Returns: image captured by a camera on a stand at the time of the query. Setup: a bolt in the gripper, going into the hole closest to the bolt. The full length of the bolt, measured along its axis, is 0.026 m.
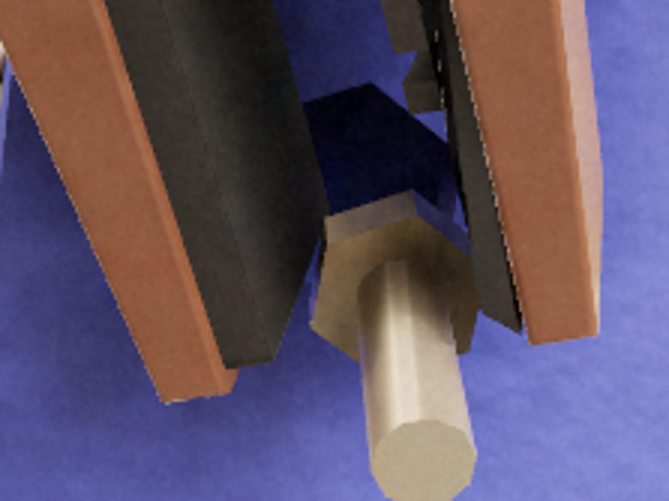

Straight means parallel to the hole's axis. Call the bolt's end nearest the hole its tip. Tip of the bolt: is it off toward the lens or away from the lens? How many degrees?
Toward the lens, 4°
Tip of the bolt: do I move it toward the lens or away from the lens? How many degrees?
Away from the lens, 4°
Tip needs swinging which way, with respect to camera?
Away from the camera.
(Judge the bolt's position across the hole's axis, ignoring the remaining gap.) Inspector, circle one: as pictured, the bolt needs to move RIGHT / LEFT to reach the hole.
Left
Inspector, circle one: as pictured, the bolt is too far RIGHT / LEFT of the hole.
Right
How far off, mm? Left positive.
-3 mm
